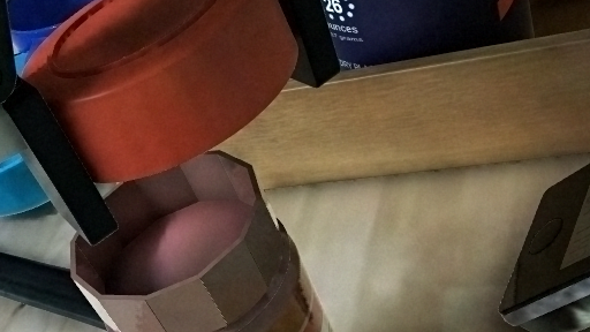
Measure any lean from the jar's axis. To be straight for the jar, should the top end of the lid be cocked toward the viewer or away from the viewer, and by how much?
Toward the viewer, 5°
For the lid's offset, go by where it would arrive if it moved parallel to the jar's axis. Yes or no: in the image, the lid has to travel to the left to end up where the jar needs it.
Yes
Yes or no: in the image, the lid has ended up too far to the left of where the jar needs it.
No
